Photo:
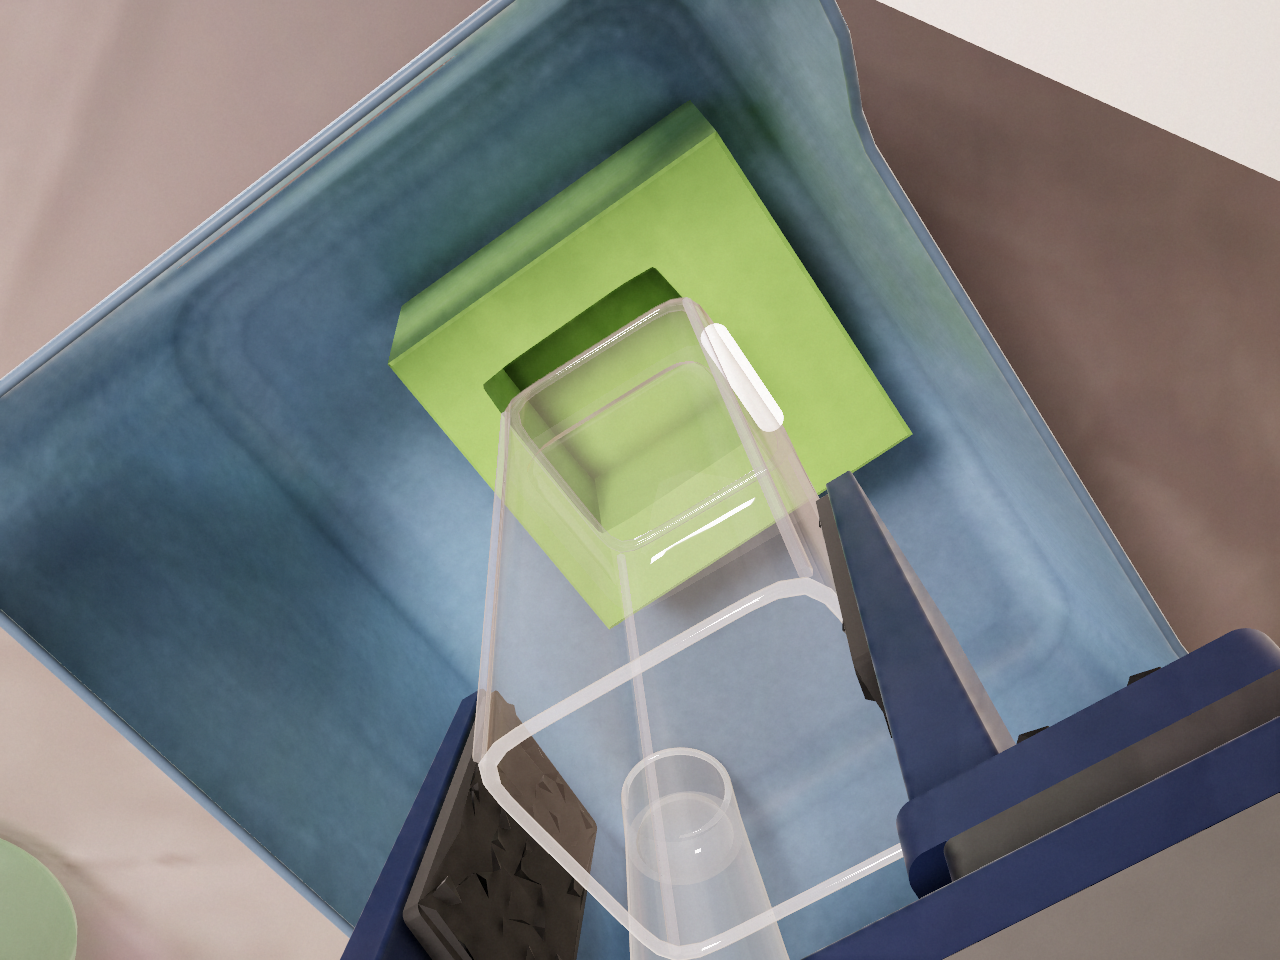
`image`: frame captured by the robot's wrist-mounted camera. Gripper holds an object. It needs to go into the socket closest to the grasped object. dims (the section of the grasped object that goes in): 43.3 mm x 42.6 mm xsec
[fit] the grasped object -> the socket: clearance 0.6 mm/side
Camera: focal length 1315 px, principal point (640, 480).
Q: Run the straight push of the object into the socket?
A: Not yet. Swing the object's back end 7° towards the camera, pivoting on its leading end. Move the object 3 mm left and 8 mm away from the camera. Then guide it straight in.

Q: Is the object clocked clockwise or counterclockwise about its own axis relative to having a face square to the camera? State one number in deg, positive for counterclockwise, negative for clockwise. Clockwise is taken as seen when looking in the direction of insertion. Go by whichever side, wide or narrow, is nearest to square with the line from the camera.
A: 21
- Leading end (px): (650, 428)
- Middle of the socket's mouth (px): (627, 404)
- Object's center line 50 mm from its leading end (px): (688, 590)
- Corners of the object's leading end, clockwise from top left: (492, 405), (687, 282), (800, 450), (616, 558)
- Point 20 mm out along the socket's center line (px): (636, 442)

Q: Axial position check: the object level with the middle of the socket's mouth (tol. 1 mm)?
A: No
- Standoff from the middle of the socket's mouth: 34 mm
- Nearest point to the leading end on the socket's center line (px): (643, 470)
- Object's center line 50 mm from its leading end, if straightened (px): (684, 556)
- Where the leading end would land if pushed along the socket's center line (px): (634, 367)
